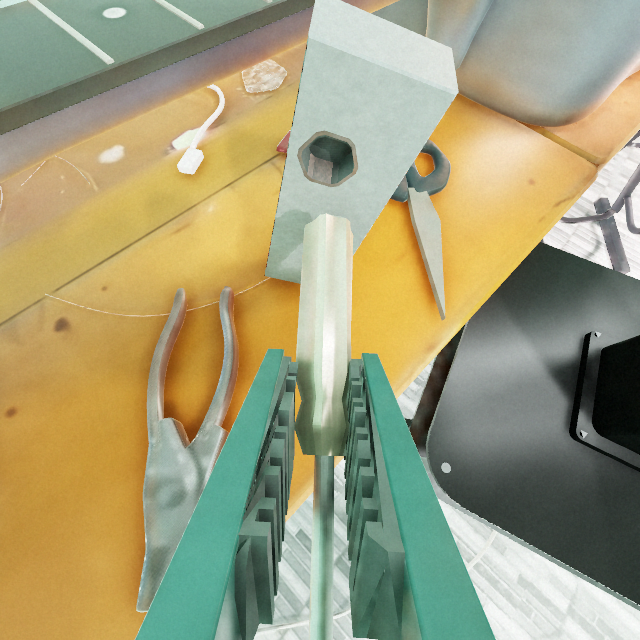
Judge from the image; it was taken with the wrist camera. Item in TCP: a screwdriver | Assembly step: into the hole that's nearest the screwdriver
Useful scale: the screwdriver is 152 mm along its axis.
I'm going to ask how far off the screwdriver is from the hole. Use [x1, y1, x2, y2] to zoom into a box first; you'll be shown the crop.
[70, 50, 450, 430]
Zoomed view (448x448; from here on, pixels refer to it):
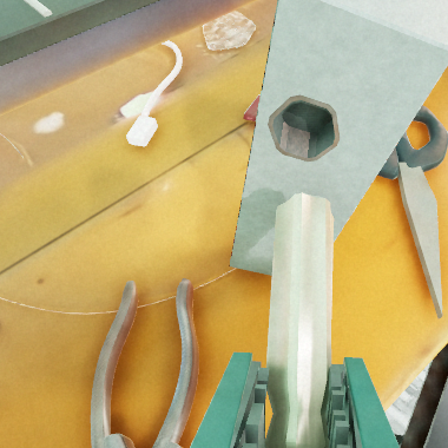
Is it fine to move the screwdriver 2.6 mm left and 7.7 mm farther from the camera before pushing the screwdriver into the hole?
No. That move goes the wrong way. Tilt the screwdriver's rear end 3 degrees left, pivoting on its leading end. Shift the screwdriver 2.6 mm left and 7.7 mm closer to the camera. Then push it straight in.
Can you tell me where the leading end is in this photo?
[305, 205]
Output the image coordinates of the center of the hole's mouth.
[304, 131]
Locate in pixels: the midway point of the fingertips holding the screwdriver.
[295, 402]
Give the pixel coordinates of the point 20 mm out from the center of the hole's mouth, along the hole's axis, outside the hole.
[297, 186]
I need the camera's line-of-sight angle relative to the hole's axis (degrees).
38 degrees
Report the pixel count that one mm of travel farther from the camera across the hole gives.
3.2
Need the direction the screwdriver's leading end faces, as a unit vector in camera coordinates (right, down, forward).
[0.03, -0.91, 0.41]
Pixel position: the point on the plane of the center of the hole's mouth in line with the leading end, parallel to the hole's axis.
[310, 155]
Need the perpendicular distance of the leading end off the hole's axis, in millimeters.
8.2 mm
